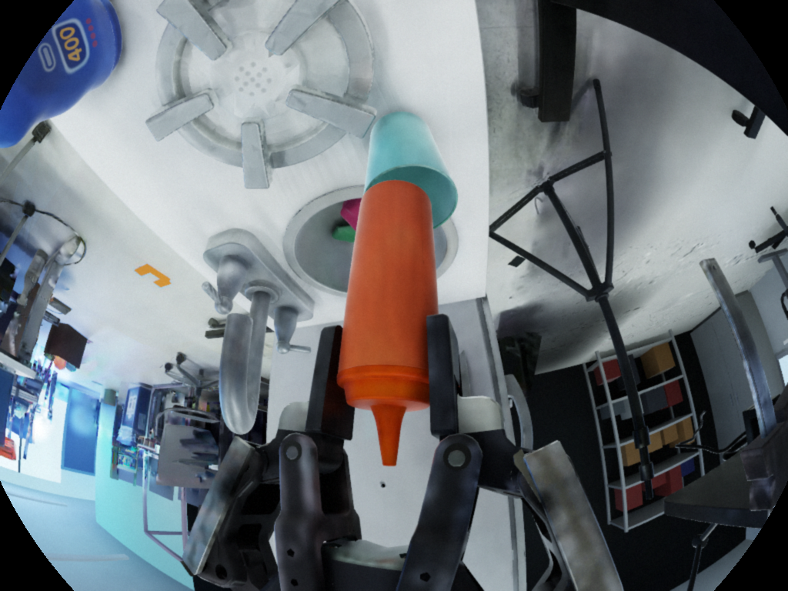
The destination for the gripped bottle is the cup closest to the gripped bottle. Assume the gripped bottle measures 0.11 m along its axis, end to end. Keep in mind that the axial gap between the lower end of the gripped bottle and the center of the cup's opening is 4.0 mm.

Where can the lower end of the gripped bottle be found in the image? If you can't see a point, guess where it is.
(395, 206)
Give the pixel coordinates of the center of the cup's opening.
(410, 203)
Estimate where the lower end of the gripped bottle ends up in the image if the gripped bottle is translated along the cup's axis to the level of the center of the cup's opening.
(395, 200)
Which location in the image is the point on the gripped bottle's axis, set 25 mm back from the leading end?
(394, 246)
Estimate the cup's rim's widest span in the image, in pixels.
91
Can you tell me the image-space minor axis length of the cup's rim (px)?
67
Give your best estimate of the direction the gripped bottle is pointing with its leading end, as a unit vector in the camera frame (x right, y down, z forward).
[0.03, -0.86, 0.51]
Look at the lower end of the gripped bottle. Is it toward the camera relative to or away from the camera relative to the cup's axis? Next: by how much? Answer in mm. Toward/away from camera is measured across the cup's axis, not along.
2.9 mm toward
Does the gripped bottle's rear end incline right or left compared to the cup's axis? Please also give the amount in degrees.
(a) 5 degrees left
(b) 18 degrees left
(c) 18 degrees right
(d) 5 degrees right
a
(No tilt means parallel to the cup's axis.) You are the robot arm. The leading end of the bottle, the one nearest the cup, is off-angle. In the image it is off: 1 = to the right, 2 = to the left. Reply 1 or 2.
1
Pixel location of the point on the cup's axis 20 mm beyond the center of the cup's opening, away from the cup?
(415, 233)
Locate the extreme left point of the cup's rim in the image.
(365, 209)
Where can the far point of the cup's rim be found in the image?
(413, 233)
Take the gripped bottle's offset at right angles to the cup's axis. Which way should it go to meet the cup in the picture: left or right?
Right
